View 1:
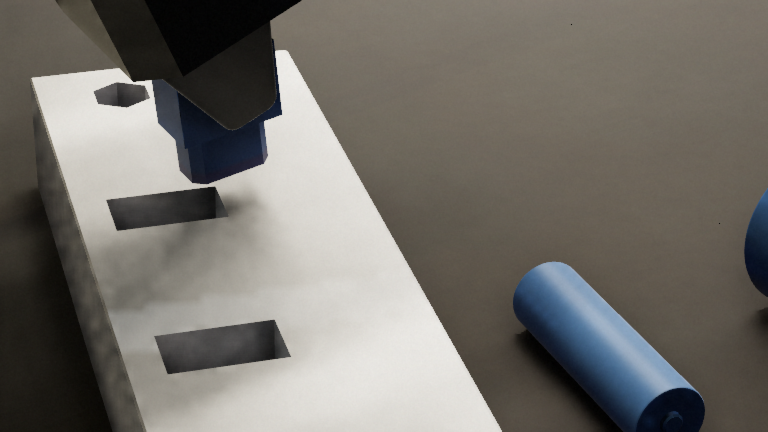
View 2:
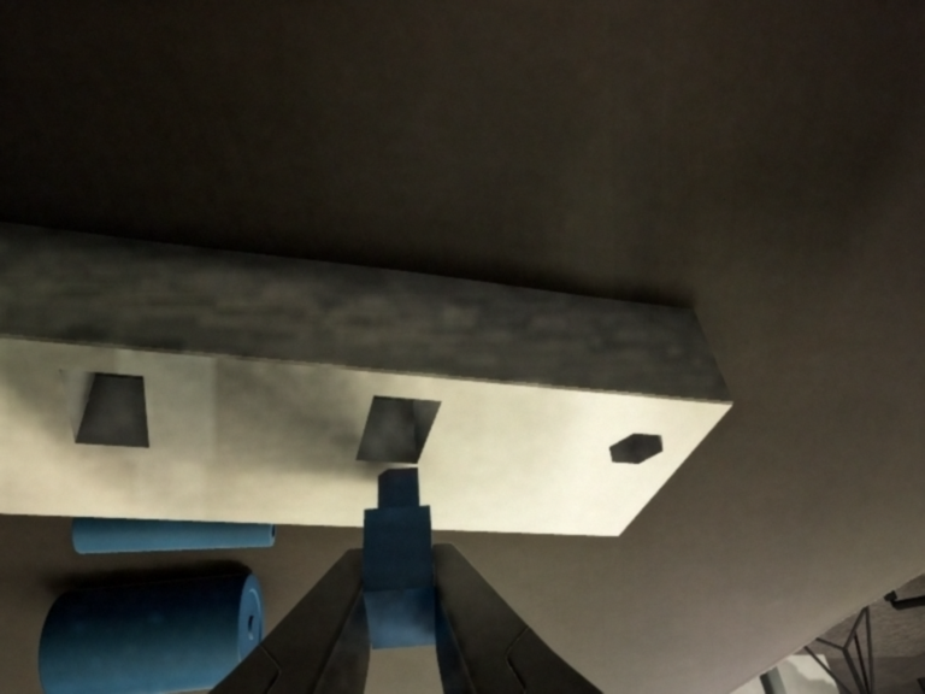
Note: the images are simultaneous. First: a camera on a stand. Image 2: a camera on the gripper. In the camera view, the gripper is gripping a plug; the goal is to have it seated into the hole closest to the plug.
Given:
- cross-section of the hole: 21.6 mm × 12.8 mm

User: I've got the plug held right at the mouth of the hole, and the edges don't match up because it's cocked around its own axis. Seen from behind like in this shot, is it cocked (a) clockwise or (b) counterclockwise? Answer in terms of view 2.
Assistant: b
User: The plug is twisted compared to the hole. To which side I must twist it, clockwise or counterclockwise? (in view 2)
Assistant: Clockwise
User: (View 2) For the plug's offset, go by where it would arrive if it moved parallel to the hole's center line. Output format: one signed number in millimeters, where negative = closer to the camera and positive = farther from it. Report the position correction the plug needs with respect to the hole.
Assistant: -12.8
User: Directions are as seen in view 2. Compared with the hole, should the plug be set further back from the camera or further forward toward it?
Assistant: Further forward
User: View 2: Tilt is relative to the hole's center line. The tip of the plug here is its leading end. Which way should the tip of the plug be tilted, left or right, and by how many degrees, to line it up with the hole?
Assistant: Left, 2 degrees
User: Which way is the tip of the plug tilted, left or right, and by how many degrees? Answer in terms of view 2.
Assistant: Right, 2 degrees
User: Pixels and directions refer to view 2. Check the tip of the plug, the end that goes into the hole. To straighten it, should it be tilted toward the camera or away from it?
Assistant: Toward the camera
